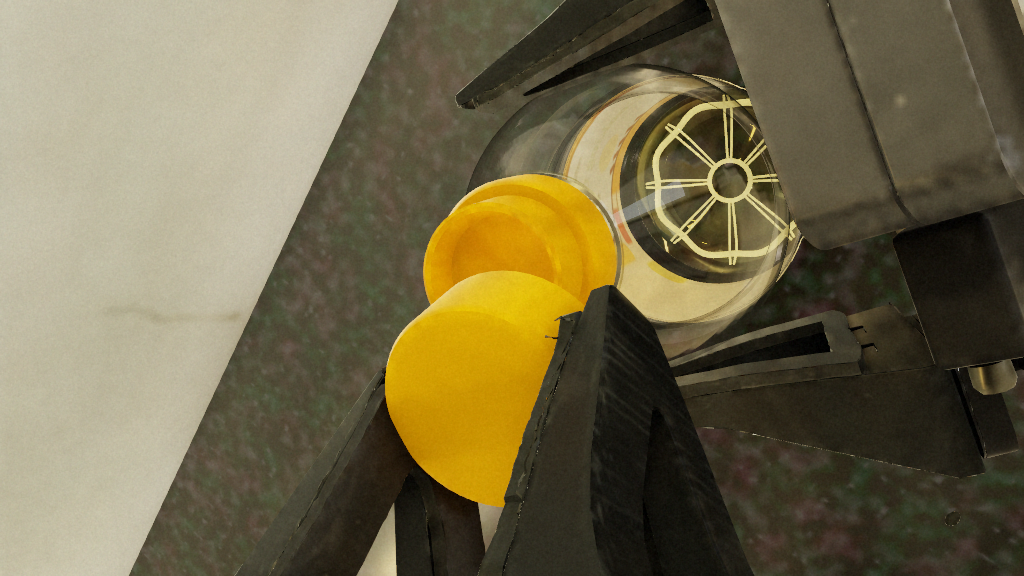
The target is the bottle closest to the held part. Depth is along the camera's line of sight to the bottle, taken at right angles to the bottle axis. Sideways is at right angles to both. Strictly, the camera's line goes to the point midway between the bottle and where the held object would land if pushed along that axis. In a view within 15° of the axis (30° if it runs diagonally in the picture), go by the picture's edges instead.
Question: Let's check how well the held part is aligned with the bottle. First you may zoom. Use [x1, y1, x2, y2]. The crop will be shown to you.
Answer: [360, 60, 860, 560]
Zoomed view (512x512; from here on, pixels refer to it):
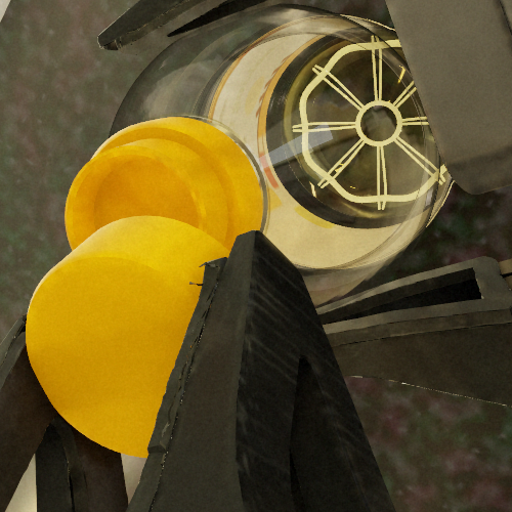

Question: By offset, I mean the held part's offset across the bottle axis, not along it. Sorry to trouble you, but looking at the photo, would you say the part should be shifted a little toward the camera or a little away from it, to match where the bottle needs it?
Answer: away

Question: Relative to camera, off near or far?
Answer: Near

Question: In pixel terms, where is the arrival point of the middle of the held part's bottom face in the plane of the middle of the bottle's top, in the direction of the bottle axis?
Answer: (212, 282)

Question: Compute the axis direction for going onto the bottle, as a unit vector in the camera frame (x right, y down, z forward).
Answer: [0.37, -0.17, 0.91]

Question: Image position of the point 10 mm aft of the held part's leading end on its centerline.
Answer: (132, 351)

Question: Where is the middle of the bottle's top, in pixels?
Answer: (132, 223)

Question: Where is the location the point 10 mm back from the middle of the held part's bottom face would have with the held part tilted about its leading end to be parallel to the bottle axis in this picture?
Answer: (133, 336)

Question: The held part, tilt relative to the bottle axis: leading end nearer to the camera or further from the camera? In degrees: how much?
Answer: nearer, 7°

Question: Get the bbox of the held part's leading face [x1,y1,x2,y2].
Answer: [67, 215, 267, 411]

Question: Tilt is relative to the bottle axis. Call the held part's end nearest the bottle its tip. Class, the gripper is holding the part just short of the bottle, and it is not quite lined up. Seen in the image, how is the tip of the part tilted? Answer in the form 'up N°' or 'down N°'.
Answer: up 9°

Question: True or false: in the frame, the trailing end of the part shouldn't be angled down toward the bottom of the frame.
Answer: True

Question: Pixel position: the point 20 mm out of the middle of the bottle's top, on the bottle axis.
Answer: (75, 245)

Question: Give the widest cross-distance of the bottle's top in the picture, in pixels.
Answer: 156 px

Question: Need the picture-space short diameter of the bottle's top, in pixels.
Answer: 139 px

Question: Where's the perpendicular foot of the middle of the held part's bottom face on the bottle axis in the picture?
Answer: (71, 247)

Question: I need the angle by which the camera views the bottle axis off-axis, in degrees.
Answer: 25°

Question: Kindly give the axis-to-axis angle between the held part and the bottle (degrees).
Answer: 12°
